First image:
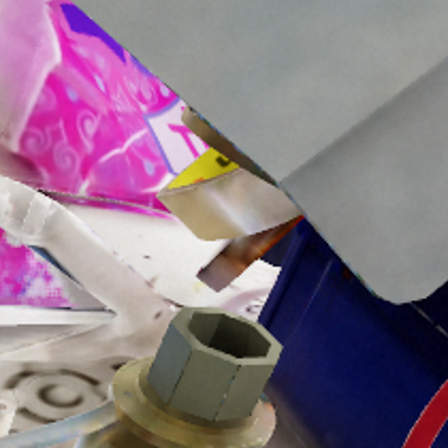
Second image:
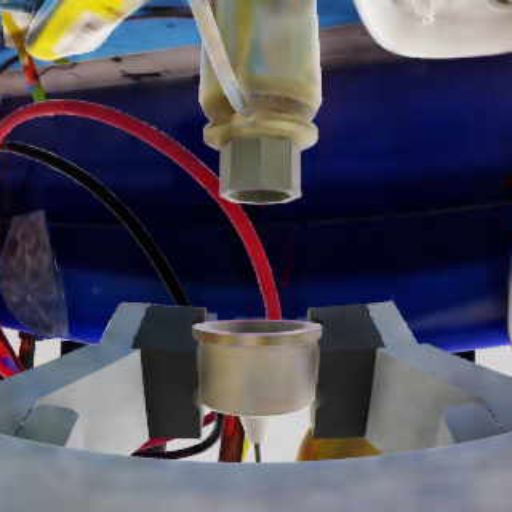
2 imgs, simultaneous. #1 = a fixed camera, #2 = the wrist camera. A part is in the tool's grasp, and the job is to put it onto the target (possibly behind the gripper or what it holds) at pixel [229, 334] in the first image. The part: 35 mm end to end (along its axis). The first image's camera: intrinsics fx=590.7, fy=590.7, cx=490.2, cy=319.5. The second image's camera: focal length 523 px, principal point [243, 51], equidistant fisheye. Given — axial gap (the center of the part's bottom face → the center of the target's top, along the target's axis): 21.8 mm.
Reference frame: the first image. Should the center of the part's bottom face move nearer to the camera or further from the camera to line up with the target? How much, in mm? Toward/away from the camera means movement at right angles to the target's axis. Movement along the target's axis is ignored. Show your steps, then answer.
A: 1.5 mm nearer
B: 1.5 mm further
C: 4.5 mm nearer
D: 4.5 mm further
The first image: leading end at [270, 166], target at [229, 334]
The second image: leading end at [257, 326], target at [260, 196]
Let g be the gap along the axis, d the offset away from the first image's camera, and s the offset to the right in the first image
s ≈ -3.5 mm
In the first image it looks 18.8 mm out along the axis: 0.9 g + 0.44 d + 0.01 s = 18.8
In the second image it looks -0.2 mm across the axis (right is positive): 0.94 d - 0.34 s = -0.2
Solving: g = 21.7 mm, d = -1.5 mm
=> B

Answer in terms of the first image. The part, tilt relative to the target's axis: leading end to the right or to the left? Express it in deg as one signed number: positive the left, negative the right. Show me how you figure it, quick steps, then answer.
Leading end at [270, 166]
10 mm back along its center line: [315, 87]
If it were straight, that would be at [308, 83]
The difference has a component of 8.1 px to the right
At about 10.14 px/mm, that's 8.1 / 10.14 = 0.8 mm
Its back end leans asin(0.8 / 10) = 5° that way, so its leading end points to the left
=> 5

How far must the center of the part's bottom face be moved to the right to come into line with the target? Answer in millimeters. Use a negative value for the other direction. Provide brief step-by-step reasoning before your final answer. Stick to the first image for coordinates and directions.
Leading end at [270, 166], target at [229, 334]
Gap along the axis ≈ 21.8 mm
Pushed straight on, it lands at [198, 329]
Its miss has a component of 31.1 px to the left
Scale that way ≈ 8.84 px/mm
Offset = 31.1 / 8.84 = 3.5 mm
=> 3.5

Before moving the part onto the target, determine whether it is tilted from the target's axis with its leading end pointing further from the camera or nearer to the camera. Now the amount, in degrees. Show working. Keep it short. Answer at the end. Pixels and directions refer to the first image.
If it were straight, the part would be seen about 79° from end-on
It's seen about 81° from end-on
Its back end leans 81 - 79 = 2° further from the camera, so its leading end points nearer to the camera
=> nearer, 2°
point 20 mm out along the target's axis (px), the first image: [295, 192]
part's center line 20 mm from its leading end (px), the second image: [256, 445]
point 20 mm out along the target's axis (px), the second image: [258, 315]
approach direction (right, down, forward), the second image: [0.02, -0.88, 0.47]
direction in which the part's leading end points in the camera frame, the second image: [0.00, -0.92, 0.39]
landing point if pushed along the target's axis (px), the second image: [258, 191]

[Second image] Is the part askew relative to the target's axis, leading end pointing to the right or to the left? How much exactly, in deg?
left, 1°

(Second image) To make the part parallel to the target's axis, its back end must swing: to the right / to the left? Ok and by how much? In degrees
left, 1°

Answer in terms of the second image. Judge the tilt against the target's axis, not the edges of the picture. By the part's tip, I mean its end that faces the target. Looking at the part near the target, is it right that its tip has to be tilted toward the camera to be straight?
No

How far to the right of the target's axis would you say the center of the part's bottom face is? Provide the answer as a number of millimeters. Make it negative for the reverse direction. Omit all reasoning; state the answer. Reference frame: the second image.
-0.2
